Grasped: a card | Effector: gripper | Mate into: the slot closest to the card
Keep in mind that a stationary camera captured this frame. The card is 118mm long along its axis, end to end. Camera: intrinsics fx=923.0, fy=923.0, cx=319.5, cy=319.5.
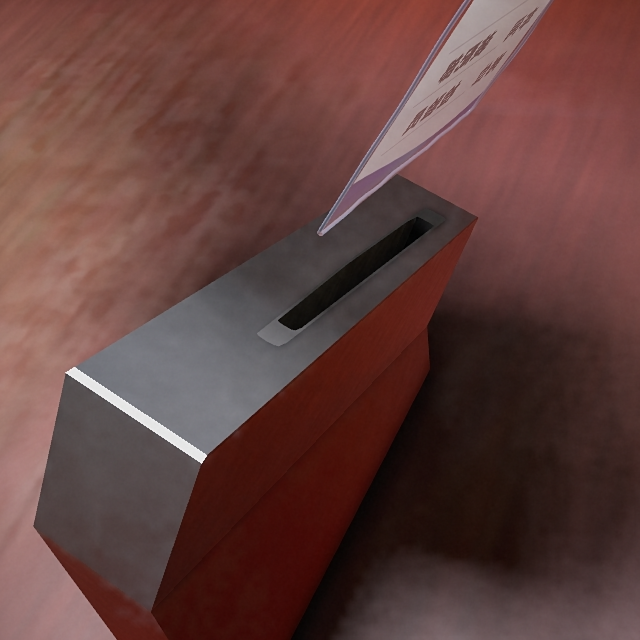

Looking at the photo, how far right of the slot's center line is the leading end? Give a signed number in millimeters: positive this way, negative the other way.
-0.7
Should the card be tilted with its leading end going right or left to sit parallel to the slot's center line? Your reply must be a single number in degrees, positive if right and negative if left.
10
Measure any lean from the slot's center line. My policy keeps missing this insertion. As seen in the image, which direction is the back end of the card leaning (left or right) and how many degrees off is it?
Right, 10 degrees
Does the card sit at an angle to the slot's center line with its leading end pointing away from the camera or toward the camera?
Away
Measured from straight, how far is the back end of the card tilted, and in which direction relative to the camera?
15°, toward the camera
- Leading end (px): (400, 168)
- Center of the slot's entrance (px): (364, 265)
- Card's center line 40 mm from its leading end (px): (499, 27)
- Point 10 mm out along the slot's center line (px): (378, 230)
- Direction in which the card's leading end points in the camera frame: [-0.40, 0.55, 0.74]
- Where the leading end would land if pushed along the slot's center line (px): (361, 264)
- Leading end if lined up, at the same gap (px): (403, 169)
